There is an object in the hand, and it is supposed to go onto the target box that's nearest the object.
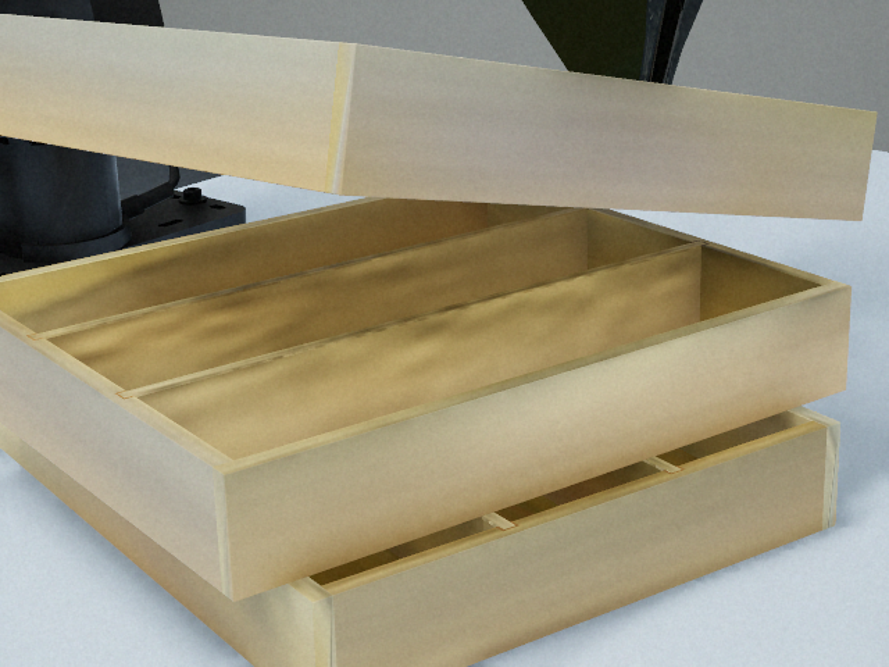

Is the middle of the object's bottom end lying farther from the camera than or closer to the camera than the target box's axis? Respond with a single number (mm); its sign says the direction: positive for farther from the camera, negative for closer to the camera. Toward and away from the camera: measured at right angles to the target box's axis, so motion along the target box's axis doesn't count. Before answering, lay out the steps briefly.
Leading end at (412, 174), target box at (388, 286)
Gap along the axis ≈ 39.9 mm
Pushed straight on, it lands at (416, 281)
Its miss has a component of 4.4 px farther from the camera
Scale that way ≈ 0.87 px/mm
Offset = 4.4 / 0.87 = 5.1 mm
So: 5.1

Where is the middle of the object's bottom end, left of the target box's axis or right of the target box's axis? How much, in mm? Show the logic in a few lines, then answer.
Leading end at (412, 174), target box at (388, 286)
Gap along the axis ≈ 39.9 mm
Pushed straight on, it lands at (416, 281)
Its miss has a component of 28.6 px right
Scale that way ≈ 2.77 px/mm
Offset = 28.6 / 2.77 = 10.3 mm
So: 10.3 mm right

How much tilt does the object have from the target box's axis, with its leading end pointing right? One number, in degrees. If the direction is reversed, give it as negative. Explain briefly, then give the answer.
Leading end at (412, 174)
30 mm back along its center line: (421, 89)
If it were straight, that would be at (410, 91)
The difference has a component of 12.1 px right
At about 2.85 px/mm, that's 12.1 / 2.85 = 4.2 mm
Its upper end leans asin(4.2 / 30) = 8° that way, so its leading end points left
So: -8

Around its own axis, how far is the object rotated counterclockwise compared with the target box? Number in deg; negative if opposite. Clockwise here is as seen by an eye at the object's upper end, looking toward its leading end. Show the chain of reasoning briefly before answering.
Across its leading end, its midline runs from (113, 155) to (638, 188)
Matched to the target box, that would run from (84, 150) to (670, 193)
So it's rolled about 8° counterclockwise
So: 8

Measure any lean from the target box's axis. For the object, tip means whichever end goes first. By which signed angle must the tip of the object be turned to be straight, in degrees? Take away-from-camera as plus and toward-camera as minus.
+12°

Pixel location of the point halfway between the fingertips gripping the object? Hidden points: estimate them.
(646, 133)

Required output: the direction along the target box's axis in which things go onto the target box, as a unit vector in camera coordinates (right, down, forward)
[0.03, 0.94, 0.34]

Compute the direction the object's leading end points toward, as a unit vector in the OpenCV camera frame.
[-0.11, 0.99, 0.13]
